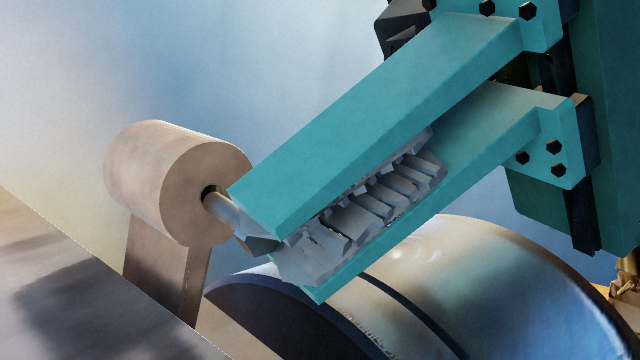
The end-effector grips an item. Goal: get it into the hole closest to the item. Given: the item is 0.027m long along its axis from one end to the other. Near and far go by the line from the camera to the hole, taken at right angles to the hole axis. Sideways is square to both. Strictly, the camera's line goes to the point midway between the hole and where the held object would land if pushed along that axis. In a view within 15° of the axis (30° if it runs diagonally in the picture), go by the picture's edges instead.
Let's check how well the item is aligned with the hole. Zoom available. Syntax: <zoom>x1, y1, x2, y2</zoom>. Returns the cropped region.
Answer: <zoom>140, 140, 250, 250</zoom>
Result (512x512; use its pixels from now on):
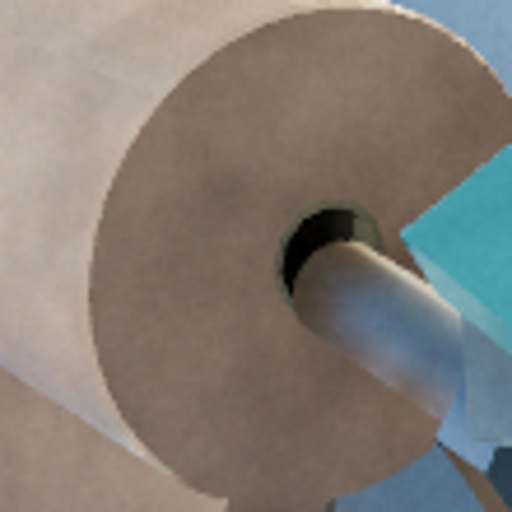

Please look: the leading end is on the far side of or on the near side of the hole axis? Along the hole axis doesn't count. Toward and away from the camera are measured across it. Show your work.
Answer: Leading end at [338, 289], hole at [330, 260]
Gap along the axis ≈ 5.8 mm
Pushed straight in, it lands at [289, 265]
Its miss has a component of 34.0 px to the near side
Scale that way ≈ 13.93 px/mm
Offset = 34.0 / 13.93 = 2.4 mm
Answer: Near side

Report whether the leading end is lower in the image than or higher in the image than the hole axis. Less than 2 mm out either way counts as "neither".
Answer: neither

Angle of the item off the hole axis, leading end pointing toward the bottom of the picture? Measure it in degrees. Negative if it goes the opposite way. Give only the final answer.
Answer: -4

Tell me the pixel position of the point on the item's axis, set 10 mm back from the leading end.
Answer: [420, 342]

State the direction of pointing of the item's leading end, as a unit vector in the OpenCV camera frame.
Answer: [-0.60, -0.27, 0.75]

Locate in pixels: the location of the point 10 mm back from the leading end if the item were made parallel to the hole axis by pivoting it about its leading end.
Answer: [431, 334]

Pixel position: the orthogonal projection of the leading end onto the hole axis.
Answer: [379, 283]

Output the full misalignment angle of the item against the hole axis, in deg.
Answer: 4
